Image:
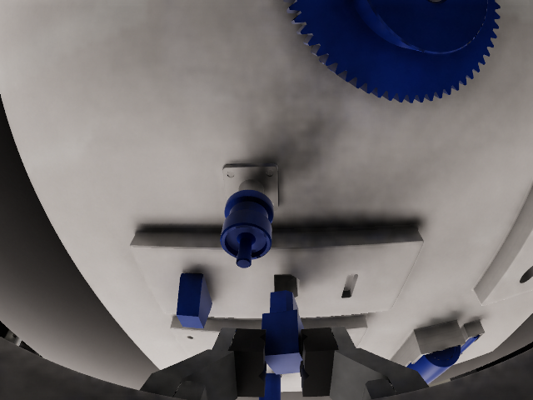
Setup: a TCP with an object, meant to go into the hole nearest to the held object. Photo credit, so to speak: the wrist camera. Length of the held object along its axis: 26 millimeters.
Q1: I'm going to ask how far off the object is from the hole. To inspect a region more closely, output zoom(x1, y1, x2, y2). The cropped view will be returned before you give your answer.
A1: zoom(220, 250, 360, 390)
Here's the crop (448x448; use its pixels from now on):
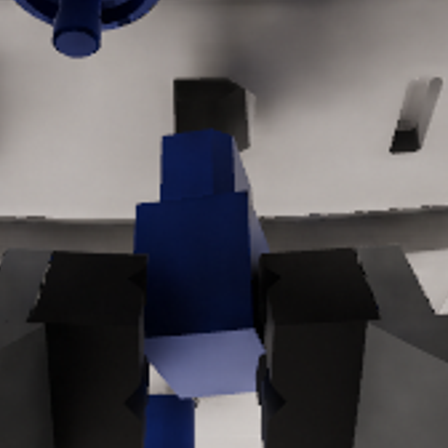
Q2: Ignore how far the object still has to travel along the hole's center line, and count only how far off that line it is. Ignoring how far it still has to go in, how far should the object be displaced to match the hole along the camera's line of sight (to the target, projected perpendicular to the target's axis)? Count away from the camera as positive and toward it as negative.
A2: +2 mm
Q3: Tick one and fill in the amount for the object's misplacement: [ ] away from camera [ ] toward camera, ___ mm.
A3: Toward camera, 2 mm
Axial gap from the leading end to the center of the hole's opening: 8 mm
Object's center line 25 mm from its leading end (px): x=213, y=357
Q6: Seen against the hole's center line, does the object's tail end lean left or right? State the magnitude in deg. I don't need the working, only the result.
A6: Left, 0.7°
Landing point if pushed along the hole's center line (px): x=208, y=116
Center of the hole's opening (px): x=210, y=123
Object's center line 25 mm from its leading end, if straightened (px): x=215, y=356
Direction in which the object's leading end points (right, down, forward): [0.03, -0.59, 0.81]
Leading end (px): x=210, y=167
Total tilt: 1.4°
